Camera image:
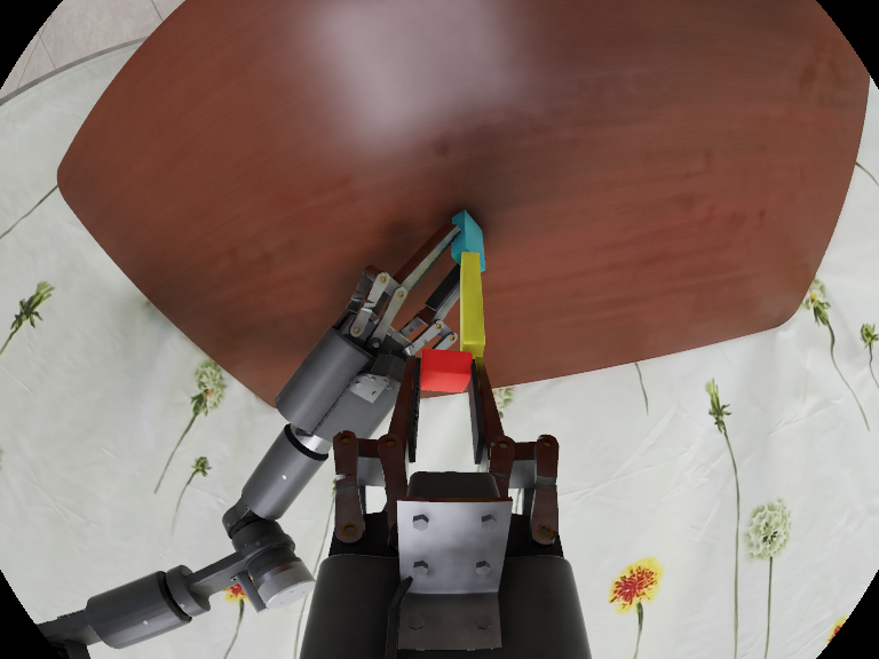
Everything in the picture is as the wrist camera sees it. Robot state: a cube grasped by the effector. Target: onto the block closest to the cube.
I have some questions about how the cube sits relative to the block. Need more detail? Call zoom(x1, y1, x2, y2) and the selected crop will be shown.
zoom(360, 310, 500, 450)
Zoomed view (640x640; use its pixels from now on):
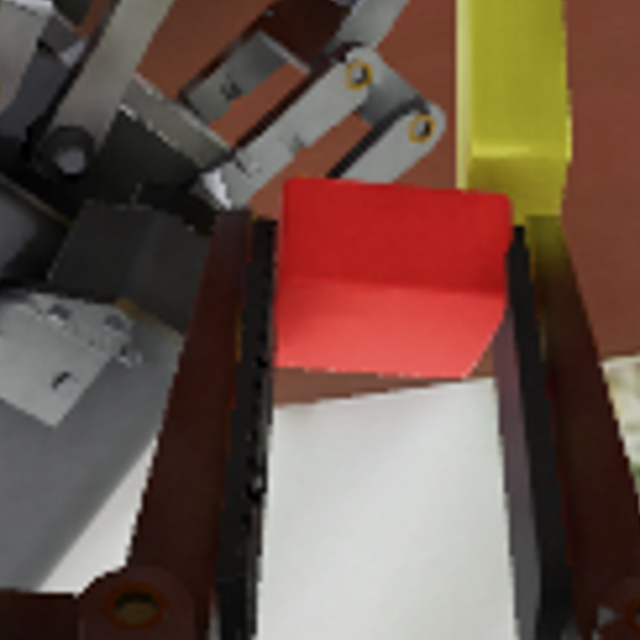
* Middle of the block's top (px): [511, 214]
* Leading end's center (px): [382, 230]
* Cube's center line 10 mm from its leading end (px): [381, 299]
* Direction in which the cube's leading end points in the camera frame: [0.02, -0.86, 0.51]
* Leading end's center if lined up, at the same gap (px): [511, 232]
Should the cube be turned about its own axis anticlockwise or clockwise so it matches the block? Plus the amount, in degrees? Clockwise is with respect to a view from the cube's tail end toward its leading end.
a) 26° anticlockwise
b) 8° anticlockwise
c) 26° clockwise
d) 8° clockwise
b
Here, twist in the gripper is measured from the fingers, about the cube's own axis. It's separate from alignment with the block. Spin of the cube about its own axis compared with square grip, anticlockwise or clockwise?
Clockwise
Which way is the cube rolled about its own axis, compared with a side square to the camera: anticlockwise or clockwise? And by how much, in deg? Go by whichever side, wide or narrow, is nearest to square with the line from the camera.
9° clockwise
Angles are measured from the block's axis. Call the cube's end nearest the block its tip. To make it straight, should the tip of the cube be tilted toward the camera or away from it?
The tip should be tilted 9° away from the camera.
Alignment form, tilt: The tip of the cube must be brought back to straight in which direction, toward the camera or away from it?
The tip must be brought back 9° away from the camera.
